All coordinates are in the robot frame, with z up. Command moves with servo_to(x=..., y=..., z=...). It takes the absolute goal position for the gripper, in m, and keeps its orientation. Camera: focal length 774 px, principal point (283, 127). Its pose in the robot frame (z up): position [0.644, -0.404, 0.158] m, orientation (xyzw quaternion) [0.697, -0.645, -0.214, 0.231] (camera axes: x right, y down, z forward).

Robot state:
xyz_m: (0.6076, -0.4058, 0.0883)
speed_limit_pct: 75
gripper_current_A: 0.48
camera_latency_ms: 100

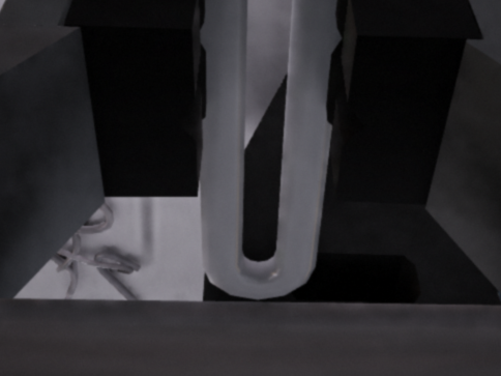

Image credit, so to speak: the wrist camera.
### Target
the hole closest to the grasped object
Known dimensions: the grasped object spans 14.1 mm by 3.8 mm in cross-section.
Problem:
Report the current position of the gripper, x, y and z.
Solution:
(0.6076, -0.4058, 0.0883)
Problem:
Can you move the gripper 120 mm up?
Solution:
servo_to(x=0.6076, y=-0.4058, z=0.2083)
